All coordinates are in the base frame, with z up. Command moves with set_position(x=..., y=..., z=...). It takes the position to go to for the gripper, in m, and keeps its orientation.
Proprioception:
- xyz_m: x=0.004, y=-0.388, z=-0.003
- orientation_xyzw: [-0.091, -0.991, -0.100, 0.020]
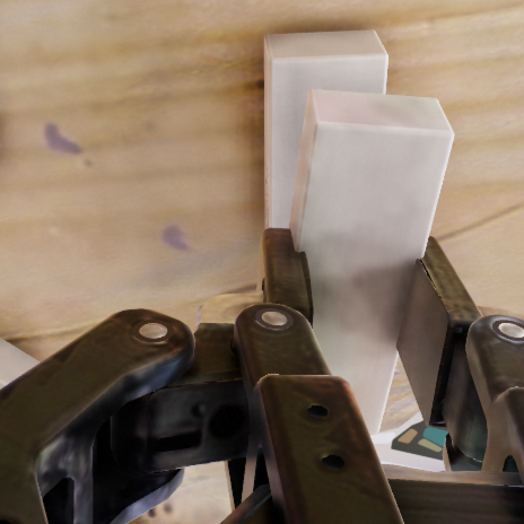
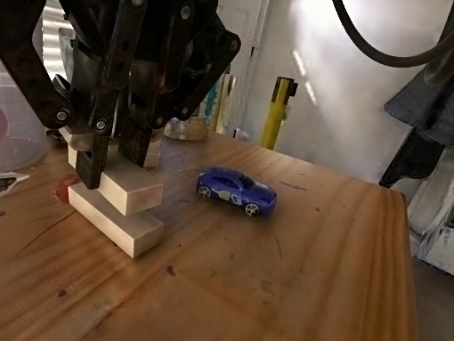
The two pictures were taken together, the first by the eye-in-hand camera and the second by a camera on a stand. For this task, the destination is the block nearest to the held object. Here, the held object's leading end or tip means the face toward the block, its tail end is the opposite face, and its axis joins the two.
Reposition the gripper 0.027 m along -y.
set_position(x=0.004, y=-0.415, z=-0.003)

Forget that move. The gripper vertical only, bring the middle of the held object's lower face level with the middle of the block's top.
set_position(x=0.004, y=-0.388, z=-0.020)
